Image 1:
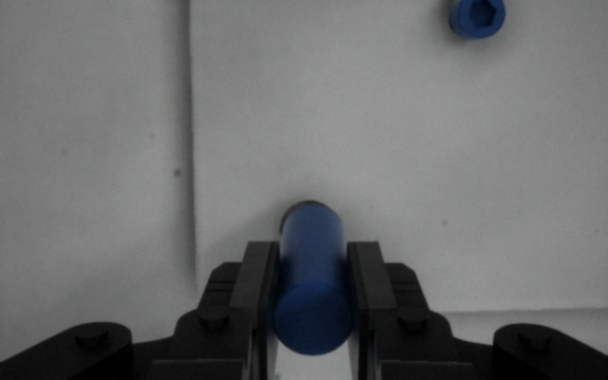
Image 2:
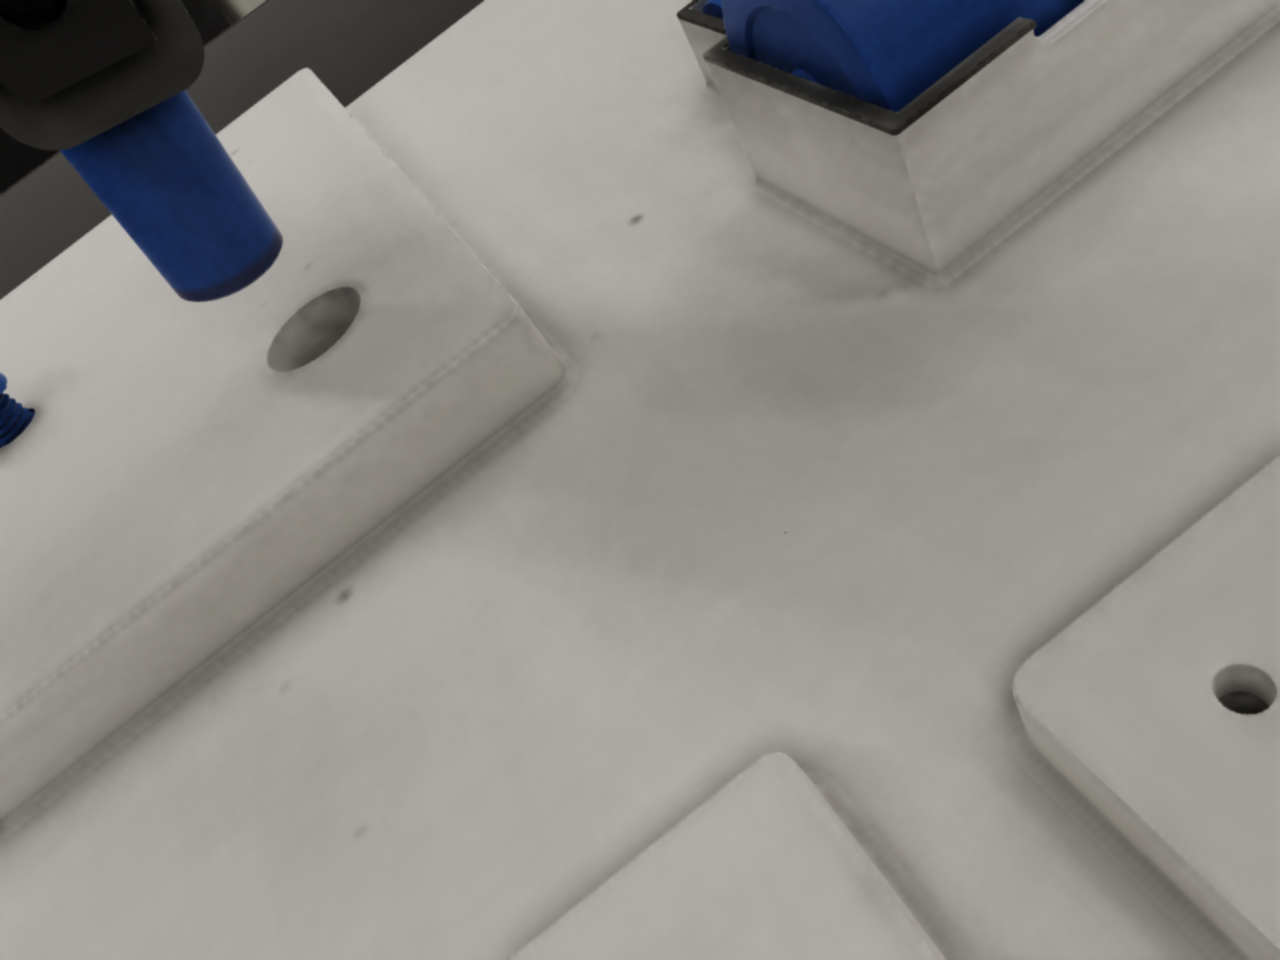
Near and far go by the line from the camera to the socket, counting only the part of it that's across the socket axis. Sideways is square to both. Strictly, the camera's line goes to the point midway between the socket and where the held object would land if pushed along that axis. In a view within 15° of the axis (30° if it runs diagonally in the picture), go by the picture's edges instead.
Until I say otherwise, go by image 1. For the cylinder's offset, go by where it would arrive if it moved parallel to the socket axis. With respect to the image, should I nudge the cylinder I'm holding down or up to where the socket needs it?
down
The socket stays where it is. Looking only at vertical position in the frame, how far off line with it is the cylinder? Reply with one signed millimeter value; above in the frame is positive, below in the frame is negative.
+2.0 mm
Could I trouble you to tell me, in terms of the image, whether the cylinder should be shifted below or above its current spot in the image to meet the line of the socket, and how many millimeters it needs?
Below, 2.0 mm
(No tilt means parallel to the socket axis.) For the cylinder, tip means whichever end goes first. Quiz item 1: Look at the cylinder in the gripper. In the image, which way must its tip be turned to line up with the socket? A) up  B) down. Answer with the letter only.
B
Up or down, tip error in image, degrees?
Up 9°
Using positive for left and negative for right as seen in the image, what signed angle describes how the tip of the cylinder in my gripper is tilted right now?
-5°
